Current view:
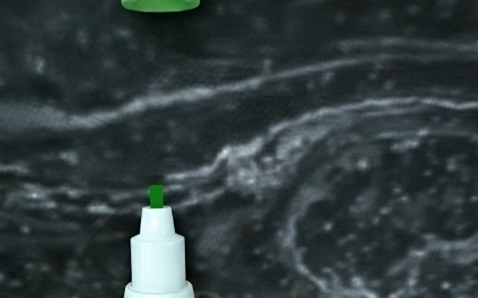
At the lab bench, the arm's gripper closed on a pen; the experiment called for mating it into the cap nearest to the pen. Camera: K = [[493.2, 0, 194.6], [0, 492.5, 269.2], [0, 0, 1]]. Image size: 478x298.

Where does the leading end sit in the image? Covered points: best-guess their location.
[156, 184]
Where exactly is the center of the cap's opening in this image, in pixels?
[160, 5]
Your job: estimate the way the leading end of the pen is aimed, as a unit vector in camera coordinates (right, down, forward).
[-0.01, -0.97, -0.24]
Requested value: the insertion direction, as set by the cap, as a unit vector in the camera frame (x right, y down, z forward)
[-0.02, -0.95, -0.31]
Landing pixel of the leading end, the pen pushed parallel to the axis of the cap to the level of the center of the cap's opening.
[148, 3]
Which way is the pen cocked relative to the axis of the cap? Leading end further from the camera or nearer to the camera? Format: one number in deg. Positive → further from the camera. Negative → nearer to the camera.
5
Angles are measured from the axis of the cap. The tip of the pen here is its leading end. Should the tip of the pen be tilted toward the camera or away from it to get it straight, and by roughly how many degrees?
Toward the camera, 5°
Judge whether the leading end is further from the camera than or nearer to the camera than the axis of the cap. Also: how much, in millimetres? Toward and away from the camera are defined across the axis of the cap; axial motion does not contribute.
nearer, 1.9 mm
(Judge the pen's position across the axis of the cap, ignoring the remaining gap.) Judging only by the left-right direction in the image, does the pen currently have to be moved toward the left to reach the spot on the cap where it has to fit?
No
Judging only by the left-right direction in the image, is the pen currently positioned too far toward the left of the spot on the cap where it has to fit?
Yes
